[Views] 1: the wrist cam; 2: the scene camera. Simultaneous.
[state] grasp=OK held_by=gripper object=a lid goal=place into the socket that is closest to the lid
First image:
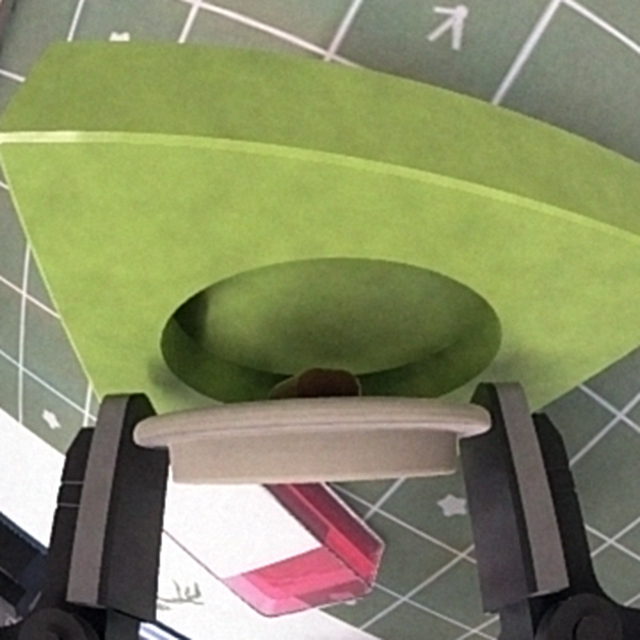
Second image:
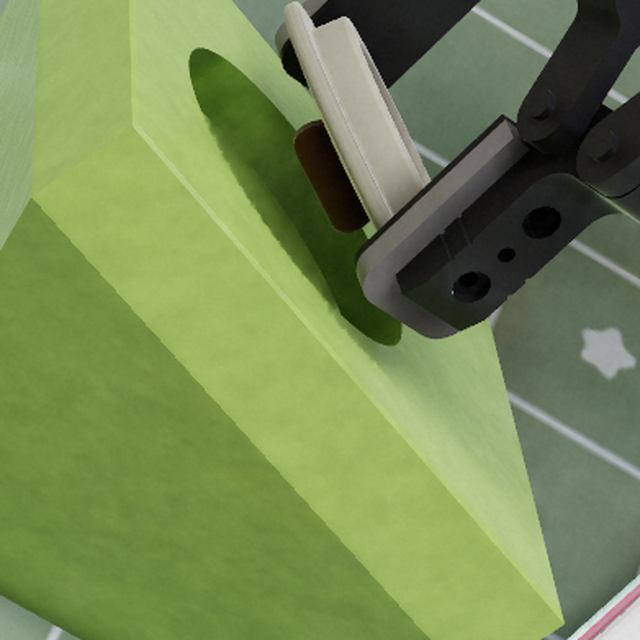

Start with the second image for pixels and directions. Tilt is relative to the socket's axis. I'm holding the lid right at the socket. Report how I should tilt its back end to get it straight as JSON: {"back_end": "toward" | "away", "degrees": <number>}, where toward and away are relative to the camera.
{"back_end": "toward", "degrees": 8}
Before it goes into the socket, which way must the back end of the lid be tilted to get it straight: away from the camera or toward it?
The back end must be tilted 8° toward the camera.
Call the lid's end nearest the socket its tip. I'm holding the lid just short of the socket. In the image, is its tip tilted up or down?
Up
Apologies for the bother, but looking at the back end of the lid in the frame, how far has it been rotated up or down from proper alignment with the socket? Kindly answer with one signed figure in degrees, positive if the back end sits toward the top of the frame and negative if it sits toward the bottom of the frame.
-9°
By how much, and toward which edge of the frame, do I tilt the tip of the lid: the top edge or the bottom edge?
9° toward the bottom edge
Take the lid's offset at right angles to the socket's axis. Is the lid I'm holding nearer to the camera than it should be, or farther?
It's nearer than it should be.
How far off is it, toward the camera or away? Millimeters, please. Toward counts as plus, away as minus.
+5 mm
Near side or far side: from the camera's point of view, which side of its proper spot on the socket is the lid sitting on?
Near side
